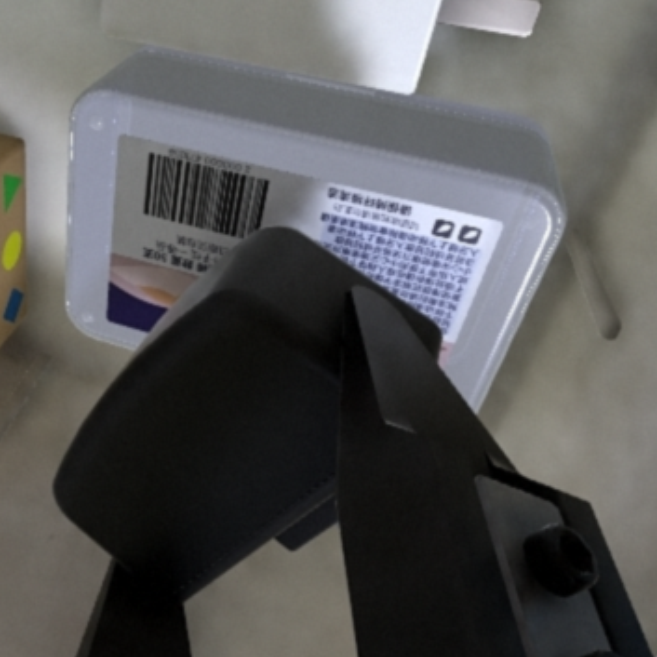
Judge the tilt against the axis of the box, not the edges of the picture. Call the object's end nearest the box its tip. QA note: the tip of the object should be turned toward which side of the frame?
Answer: Left
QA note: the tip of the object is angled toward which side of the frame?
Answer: Right
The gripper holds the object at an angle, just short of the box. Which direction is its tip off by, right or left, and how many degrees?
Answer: Right, 5 degrees
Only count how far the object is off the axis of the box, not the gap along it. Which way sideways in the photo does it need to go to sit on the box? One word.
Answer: left
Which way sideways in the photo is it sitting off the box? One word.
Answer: right
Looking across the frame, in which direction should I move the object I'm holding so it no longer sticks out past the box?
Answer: To the left.
